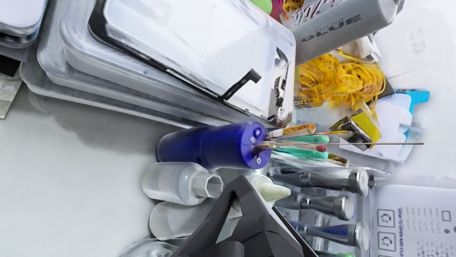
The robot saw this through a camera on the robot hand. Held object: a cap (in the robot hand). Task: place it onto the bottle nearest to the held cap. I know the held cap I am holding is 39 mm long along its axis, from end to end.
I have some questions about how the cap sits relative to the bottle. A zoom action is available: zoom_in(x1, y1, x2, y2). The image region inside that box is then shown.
zoom_in(200, 127, 330, 257)
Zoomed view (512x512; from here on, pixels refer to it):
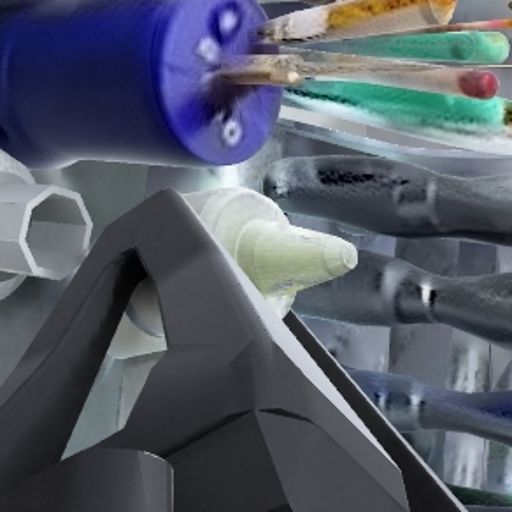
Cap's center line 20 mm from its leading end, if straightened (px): (250, 279)
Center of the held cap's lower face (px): (161, 268)
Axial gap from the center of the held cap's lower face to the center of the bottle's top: 31.0 mm

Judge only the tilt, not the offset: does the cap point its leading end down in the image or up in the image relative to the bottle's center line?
Down

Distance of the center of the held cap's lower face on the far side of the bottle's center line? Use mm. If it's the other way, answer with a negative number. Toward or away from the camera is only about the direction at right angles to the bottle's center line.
-1.1

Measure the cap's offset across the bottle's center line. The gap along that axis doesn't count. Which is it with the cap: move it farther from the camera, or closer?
Move it farther from the camera, 1.1 mm.
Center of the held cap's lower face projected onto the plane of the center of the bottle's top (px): (49, 253)
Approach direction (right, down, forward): [-0.66, 0.10, 0.75]
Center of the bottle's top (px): (56, 232)

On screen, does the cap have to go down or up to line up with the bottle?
Up

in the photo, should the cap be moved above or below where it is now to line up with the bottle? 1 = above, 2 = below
1
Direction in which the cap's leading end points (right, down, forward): [-0.64, 0.25, 0.72]
